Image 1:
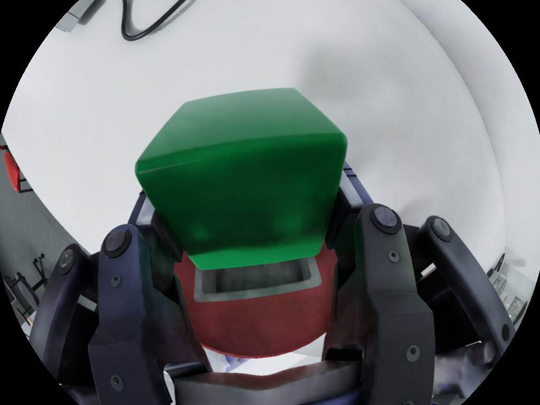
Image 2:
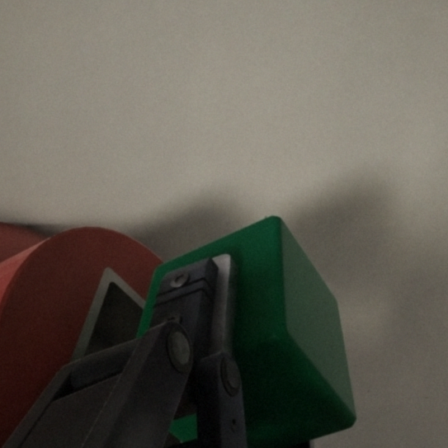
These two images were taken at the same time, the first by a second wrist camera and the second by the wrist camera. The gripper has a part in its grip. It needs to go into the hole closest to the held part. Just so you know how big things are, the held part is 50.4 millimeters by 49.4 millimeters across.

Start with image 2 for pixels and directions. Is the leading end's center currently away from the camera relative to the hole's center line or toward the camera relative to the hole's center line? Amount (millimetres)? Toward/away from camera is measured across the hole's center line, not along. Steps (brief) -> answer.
Image 2: leading end at (182, 363), hole at (140, 380)
Image 1: leading end at (254, 217), hole at (251, 241)
Let g be the gap along the axis, d the offset away from image 2's camera, and s the offset downward in image 2
s ≈ -0.3 mm
In image 2 it looks 14.1 mm out along the axis: 0.8 g + 0.6 d = 14.1
In image 1 it looks 4.0 mm across the axis (right is positive): 0.82 d + 0.58 s = 4.0
Solving: g = 13.8 mm, d = 5.1 mm
Answer: Away, 5.1 mm
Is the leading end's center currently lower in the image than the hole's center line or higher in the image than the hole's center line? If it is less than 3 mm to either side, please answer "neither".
neither
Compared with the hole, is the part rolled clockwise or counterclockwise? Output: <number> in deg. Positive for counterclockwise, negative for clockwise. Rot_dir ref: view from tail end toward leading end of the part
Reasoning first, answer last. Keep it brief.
Across its leading end, its midline runs from (170, 436) to (191, 306)
Matched to the hole, that would run from (171, 437) to (190, 306)
So it's rolled about 1° clockwise
Answer: -1
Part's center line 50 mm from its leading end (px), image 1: (236, 109)
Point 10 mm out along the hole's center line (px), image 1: (248, 229)
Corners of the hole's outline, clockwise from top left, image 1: (207, 211), (289, 199), (312, 279), (201, 293)
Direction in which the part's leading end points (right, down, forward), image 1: [0.05, 0.70, 0.71]
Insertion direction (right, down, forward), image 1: [0.06, 0.70, 0.71]
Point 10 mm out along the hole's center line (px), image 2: (165, 370)
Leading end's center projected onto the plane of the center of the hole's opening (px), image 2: (149, 376)
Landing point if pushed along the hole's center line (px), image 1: (257, 234)
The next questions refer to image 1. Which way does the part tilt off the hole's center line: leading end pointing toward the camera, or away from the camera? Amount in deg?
0°
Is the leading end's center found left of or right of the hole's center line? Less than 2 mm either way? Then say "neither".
Right
